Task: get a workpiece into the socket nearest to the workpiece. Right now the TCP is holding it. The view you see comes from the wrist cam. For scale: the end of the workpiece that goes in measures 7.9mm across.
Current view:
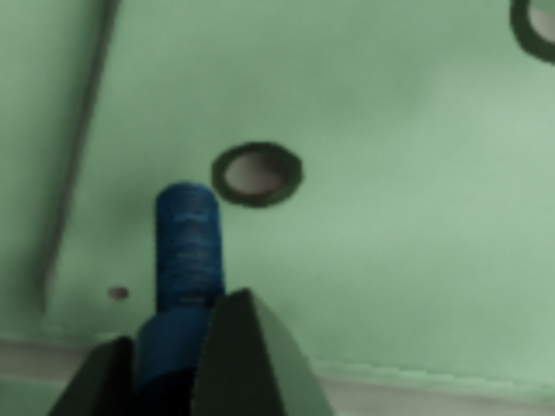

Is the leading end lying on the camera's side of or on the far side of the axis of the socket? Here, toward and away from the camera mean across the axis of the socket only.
Camera's side
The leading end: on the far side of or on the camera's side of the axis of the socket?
Camera's side
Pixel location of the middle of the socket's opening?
[256, 175]
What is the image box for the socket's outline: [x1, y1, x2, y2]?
[224, 152, 288, 198]
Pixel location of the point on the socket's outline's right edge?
[289, 173]
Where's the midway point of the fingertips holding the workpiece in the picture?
[196, 328]
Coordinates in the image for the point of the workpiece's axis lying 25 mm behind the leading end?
[193, 379]
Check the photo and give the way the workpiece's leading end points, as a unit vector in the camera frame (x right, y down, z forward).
[-0.02, -0.69, 0.72]
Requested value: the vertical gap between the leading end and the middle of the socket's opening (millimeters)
13.5 mm
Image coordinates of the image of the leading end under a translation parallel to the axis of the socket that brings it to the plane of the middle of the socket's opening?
[183, 130]
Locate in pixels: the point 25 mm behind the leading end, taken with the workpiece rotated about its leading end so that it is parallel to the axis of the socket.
[194, 376]
